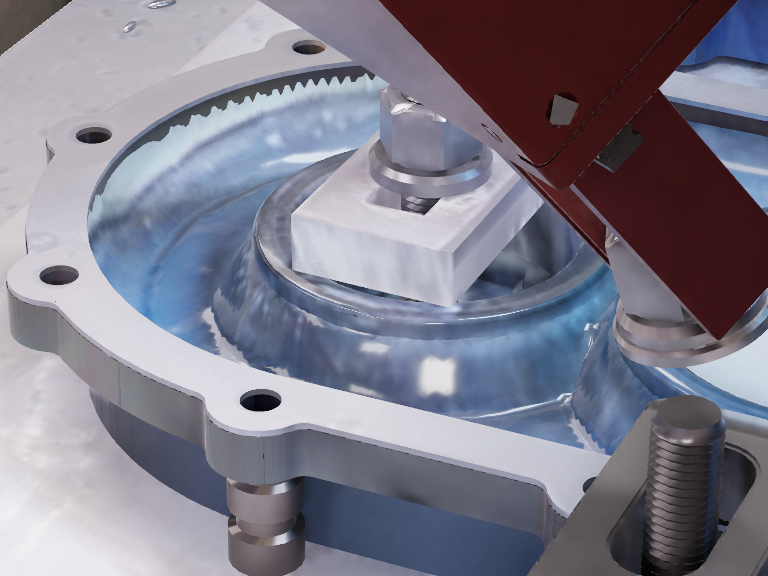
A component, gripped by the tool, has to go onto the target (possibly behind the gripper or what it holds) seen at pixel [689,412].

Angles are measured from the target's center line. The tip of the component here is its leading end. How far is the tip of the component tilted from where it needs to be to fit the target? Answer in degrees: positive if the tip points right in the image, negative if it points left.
+17°
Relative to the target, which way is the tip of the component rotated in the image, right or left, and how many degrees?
Right, 17 degrees
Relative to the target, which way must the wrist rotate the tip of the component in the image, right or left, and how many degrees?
Left, 17 degrees
